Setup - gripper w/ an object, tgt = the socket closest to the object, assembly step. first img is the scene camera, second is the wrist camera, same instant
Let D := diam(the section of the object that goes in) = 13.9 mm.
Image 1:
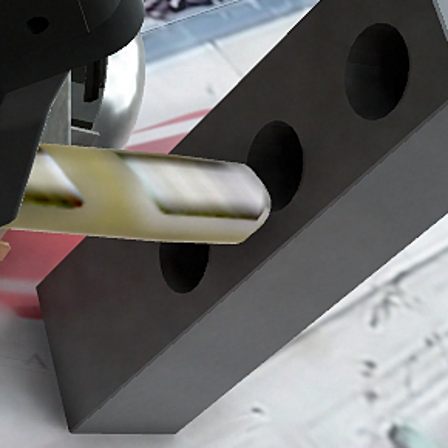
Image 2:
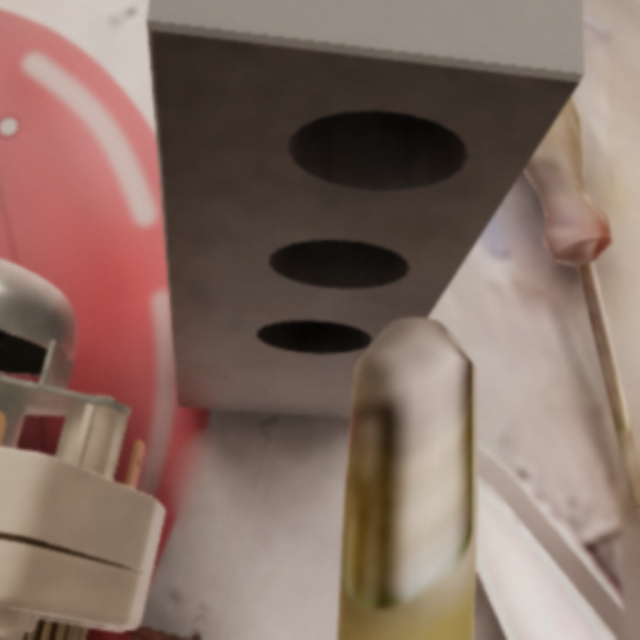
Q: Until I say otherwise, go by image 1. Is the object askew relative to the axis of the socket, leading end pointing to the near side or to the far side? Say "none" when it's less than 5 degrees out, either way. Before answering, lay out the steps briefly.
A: If it were straight, the object would be seen about 53° from end-on
It's seen about 54° from end-on
Its tail end leans 54 - 53 = 1° to the far side, so its leading end points to the near side
Final answer: none

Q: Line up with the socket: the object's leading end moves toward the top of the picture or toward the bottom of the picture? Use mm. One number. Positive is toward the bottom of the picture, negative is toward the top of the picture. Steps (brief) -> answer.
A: Leading end at (260, 205), socket at (274, 166)
Gap along the axis ≈ 6.7 mm
Pushed straight in, it lands at (291, 208)
Its miss has a component of 39.9 px toward the bottom of the picture
Scale that way ≈ 5.75 px/mm
Offset = 39.9 / 5.75 = 6.9 mm
Final answer: -6.9

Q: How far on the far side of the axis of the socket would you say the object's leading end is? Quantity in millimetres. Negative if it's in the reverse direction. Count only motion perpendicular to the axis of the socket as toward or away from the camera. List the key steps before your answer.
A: Image 1: leading end at (260, 205), socket at (274, 166)
Image 2: leading end at (417, 324), socket at (339, 265)
Let g be the gap along the axis, d the offset away from image 1's camera, and s the offset downward in image 1
s ≈ 6.9 mm
In image 1 it looks 1.5 mm out along the axis: 0.79 g + 0.61 d - 0.01 s = 1.5
In image 2 it looks 9.3 mm across the axis (right is positive): -0.64 d + 0.77 s = 9.3
Solving: g = 6.8 mm, d = -6.2 mm
Final answer: -6.2
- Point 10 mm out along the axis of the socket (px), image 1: (228, 161)
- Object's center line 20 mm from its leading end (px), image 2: (411, 501)
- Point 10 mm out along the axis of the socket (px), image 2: (335, 348)
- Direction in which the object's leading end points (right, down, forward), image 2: [0.03, -0.95, 0.30]
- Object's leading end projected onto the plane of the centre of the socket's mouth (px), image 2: (419, 269)

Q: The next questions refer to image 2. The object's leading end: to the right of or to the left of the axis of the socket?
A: Right

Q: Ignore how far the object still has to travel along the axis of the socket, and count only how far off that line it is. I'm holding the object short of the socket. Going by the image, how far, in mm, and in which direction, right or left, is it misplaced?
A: 9.3 mm, right
